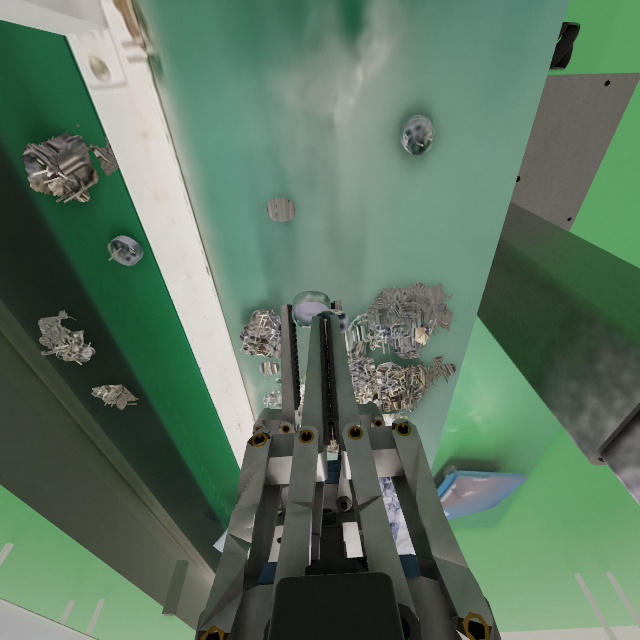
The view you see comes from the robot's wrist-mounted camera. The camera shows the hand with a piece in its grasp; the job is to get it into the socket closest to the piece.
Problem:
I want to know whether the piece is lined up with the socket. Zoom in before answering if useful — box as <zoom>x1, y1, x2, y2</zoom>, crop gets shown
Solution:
<zoom>280, 280, 390, 390</zoom>
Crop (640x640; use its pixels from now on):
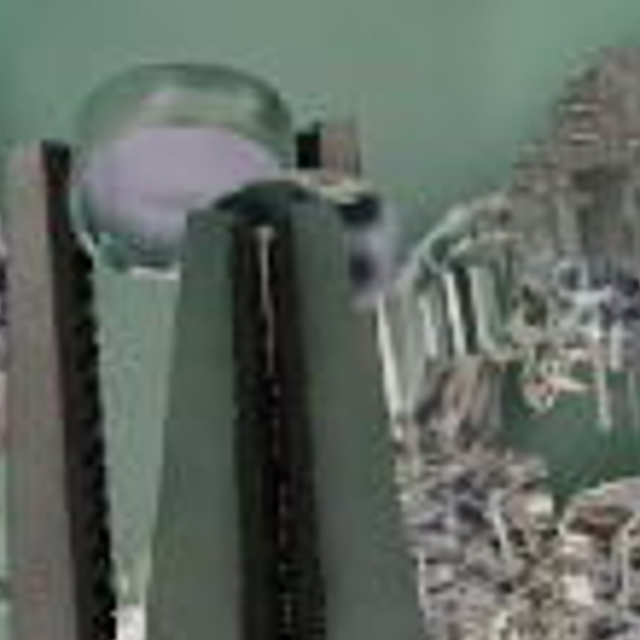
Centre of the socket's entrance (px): [183, 202]
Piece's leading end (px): [299, 245]
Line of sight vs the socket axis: 35°
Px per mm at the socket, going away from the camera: 7.1
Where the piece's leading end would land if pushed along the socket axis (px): [295, 210]
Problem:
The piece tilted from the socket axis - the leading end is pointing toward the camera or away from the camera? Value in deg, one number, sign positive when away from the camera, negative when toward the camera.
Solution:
1
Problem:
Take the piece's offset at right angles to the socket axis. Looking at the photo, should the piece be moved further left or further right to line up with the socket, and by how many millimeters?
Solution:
Further left, 12.9 mm
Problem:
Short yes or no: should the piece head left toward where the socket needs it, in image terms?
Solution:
Yes
